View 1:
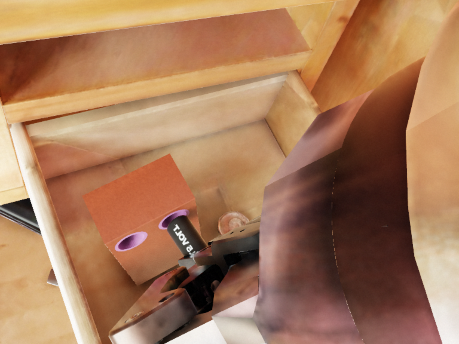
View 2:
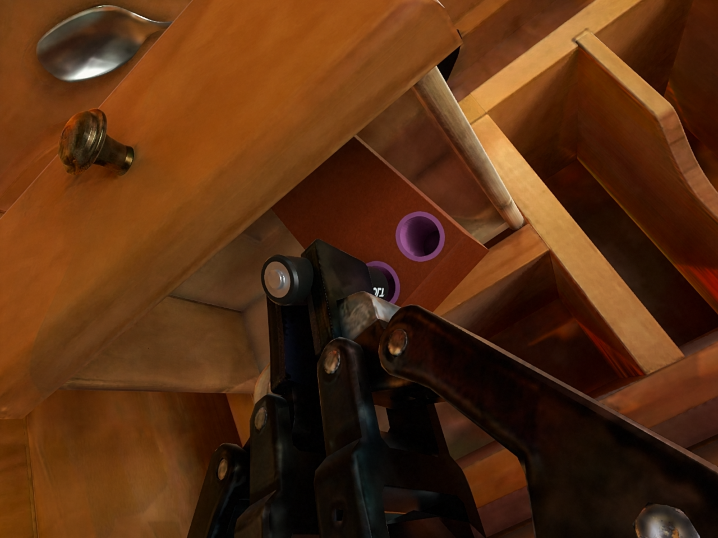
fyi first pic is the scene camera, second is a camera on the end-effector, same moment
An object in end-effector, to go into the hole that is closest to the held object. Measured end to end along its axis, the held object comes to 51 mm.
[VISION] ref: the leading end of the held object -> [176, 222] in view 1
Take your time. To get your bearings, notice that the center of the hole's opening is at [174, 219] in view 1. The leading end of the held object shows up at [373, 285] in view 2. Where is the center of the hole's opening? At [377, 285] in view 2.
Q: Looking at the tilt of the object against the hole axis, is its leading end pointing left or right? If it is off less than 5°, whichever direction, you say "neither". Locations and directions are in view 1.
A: left

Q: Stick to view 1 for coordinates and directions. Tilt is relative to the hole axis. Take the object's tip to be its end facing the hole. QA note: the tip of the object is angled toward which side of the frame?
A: Left

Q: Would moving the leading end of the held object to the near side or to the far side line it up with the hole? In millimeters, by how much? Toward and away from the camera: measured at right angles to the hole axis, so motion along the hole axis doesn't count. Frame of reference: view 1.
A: 0 mm

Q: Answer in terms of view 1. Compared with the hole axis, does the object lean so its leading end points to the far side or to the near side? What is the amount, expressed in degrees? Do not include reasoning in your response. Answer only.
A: 2° to the far side
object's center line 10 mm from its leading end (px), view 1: [187, 237]
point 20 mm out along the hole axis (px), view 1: [192, 253]
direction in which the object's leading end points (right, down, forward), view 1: [-0.58, -0.72, 0.37]
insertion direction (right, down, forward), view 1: [-0.49, -0.79, 0.36]
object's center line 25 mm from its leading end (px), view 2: [330, 283]
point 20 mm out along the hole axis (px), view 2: [346, 277]
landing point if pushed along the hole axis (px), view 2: [376, 285]
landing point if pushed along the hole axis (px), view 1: [174, 219]
